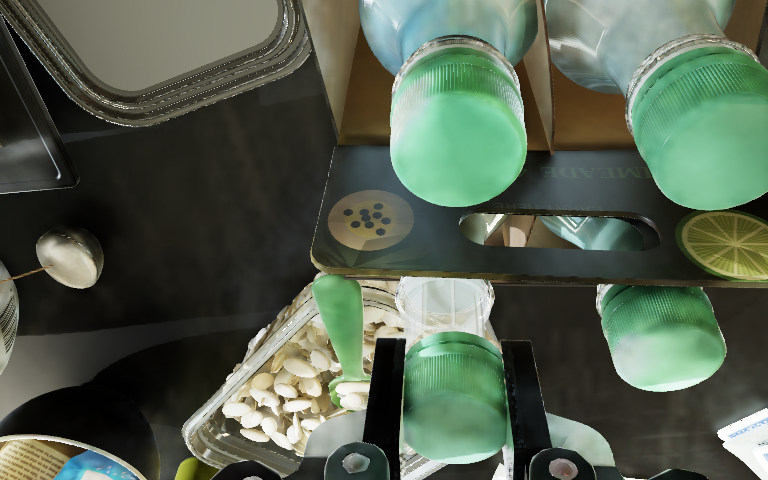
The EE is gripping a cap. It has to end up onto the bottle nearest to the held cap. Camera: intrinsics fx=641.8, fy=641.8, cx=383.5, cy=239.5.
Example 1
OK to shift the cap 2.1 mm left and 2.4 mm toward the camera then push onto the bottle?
No. Swing the cap's back end 5.0° away from the camera, pivoting on its leading end. Then make that move, and push it straight on.
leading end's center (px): (453, 367)
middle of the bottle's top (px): (444, 351)
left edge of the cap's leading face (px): (402, 367)
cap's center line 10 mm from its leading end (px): (454, 399)
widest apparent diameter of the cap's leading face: 102 px
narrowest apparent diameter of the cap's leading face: 70 px
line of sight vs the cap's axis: 47.1°
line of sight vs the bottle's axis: 50.7°
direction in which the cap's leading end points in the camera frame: [0.07, -0.59, 0.81]
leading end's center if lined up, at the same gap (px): (445, 361)
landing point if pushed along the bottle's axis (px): (453, 357)
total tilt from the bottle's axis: 5.0°
